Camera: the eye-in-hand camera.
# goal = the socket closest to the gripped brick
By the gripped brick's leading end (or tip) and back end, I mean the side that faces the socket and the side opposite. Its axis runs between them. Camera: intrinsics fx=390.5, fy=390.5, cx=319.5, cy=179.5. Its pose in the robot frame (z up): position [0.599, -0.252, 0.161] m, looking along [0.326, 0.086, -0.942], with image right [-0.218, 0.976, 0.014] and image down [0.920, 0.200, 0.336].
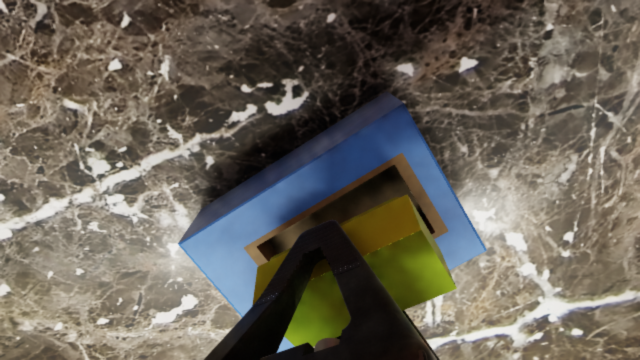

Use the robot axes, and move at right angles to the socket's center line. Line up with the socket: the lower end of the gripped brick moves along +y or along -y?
+y
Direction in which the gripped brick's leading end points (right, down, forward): [-0.04, -0.55, 0.84]
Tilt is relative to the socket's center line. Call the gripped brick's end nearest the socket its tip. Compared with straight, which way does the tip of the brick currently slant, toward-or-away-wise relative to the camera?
Toward the camera
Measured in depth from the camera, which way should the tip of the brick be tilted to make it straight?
Away from the camera
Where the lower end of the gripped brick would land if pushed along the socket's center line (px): (344, 232)
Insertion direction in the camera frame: [-0.01, -0.34, 0.94]
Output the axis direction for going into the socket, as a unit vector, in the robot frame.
[0.00, 0.00, -1.00]
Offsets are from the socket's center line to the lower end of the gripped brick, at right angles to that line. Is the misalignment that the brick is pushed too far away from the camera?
No
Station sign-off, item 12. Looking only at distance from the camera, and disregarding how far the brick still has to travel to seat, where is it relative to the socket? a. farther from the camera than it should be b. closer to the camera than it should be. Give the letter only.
b
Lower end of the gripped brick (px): (347, 249)
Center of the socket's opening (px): (345, 239)
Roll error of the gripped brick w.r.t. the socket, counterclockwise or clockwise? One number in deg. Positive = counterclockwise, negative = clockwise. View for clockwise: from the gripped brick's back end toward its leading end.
-1
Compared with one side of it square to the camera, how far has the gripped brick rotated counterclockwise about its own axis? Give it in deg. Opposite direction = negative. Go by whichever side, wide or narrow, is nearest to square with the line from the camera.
23
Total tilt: 14°
